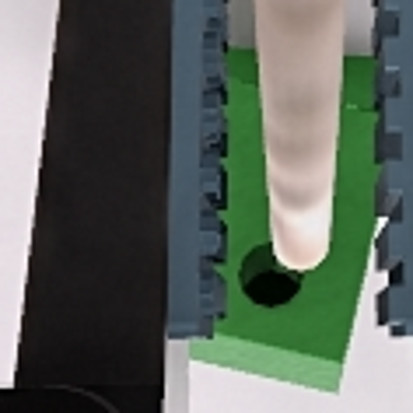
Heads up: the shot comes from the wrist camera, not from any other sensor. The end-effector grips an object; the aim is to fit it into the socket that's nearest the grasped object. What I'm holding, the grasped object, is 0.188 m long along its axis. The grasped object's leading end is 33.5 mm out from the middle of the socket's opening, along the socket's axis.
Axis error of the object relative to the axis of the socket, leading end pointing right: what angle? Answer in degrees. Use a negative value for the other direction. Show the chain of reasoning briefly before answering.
Leading end at [301, 243]
50 mm back along its center line: [300, 105]
If it were straight, that would be at [305, 147]
The difference has a component of 6.2 px left
At about 7.89 px/mm, that's 6.2 / 7.89 = 0.8 mm
Its tail end leans asin(0.8 / 50) = 1° that way, so its leading end points right
Final answer: 1
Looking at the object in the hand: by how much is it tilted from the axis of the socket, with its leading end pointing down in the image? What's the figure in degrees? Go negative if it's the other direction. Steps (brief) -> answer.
Leading end at [301, 243]
50 mm back along its center line: [300, 105]
If it were straight, that would be at [305, 147]
The difference has a component of 42.5 px up in the image
At about 7.6 px/mm, that's 42.5 / 7.6 = 5.6 mm
Its tail end leans asin(5.6 / 50) = 6° that way, so its leading end points down in the image
Final answer: 6
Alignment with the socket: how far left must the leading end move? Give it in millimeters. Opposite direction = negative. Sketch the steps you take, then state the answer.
Leading end at [301, 243], socket at [271, 274]
Gap along the axis ≈ 33.5 mm
Pushed straight in, it lands at [298, 291]
Its miss has a component of 28.5 px right
Scale that way ≈ 5.9 px/mm
Offset = 28.5 / 5.9 = 4.8 mm
Final answer: 4.8
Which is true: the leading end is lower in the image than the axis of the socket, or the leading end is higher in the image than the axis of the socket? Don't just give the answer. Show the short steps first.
Leading end at [301, 243], socket at [271, 274]
Gap along the axis ≈ 33.5 mm
Pushed straight in, it lands at [298, 291]
Its miss has a component of 16.1 px down in the image
Scale that way ≈ 5.92 px/mm
Offset = 16.1 / 5.92 = 2.7 mm
Final answer: Lower
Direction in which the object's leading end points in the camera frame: [-0.07, 0.55, 0.83]
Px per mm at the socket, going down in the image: 5.9
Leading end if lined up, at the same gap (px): [270, 224]
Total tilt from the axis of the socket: 6°
